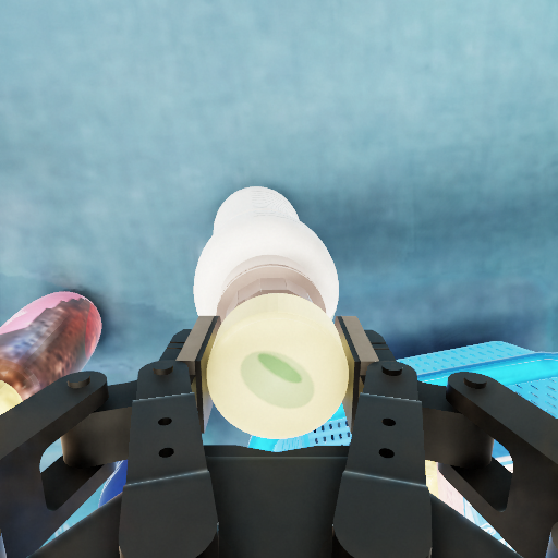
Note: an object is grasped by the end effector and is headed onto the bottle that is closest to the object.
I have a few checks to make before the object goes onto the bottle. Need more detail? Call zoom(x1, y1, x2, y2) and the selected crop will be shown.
zoom(150, 250, 360, 460)
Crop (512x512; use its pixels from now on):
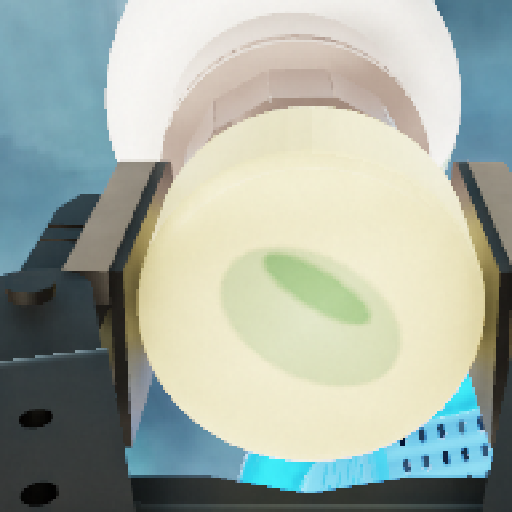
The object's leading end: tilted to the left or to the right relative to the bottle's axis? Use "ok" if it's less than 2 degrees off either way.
Right
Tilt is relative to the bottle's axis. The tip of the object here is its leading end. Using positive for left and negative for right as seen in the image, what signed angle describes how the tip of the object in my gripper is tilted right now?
-4.3°
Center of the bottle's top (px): (303, 210)
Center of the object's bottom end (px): (311, 248)
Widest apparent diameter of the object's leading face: 309 px
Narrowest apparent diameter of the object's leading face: 278 px
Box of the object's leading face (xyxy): [156, 102, 465, 383]
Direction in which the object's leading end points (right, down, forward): [0.00, -0.29, 0.96]
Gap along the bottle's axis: 12.6 mm
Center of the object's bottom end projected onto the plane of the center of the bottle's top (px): (305, 210)
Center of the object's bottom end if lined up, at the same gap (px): (309, 249)
